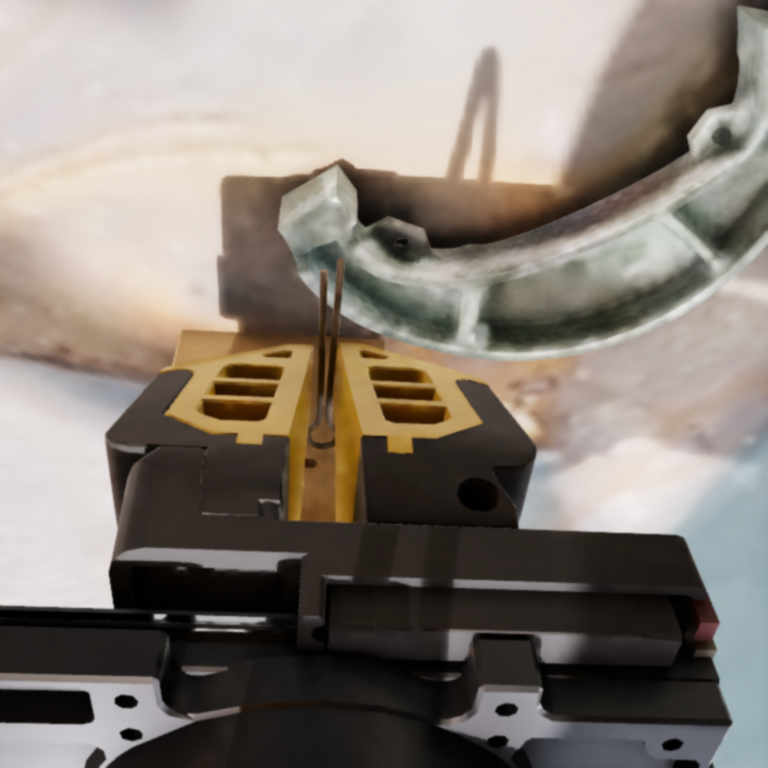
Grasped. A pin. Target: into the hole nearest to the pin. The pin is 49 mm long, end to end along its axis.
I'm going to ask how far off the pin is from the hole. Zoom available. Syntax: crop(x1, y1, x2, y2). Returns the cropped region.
crop(210, 340, 390, 520)
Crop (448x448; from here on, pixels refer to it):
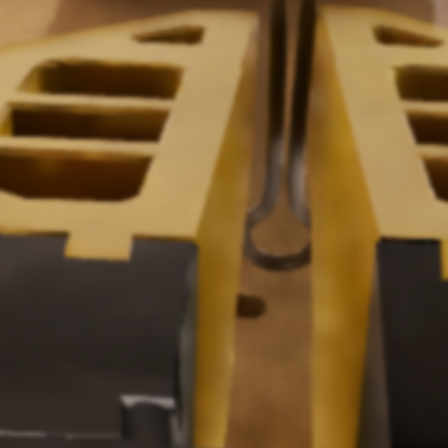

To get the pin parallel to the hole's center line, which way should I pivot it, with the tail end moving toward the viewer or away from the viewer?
Toward

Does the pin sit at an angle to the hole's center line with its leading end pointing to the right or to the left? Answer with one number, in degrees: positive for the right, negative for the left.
0

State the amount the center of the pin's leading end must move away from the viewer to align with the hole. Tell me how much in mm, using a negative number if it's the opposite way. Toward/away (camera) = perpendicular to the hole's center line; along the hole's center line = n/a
-0.1

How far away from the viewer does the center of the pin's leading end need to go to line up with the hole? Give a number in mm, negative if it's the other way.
-0.1

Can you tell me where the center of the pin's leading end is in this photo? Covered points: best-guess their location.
(278, 269)

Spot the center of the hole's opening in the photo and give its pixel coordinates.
(212, 304)

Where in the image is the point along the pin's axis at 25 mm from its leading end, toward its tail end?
(290, 48)

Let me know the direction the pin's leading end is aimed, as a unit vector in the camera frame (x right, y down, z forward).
[-0.08, 0.79, 0.61]

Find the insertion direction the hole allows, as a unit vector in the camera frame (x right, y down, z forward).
[-0.08, 0.77, 0.63]

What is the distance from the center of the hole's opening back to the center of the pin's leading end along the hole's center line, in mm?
4.6 mm

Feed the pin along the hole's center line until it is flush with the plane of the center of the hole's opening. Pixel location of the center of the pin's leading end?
(277, 305)
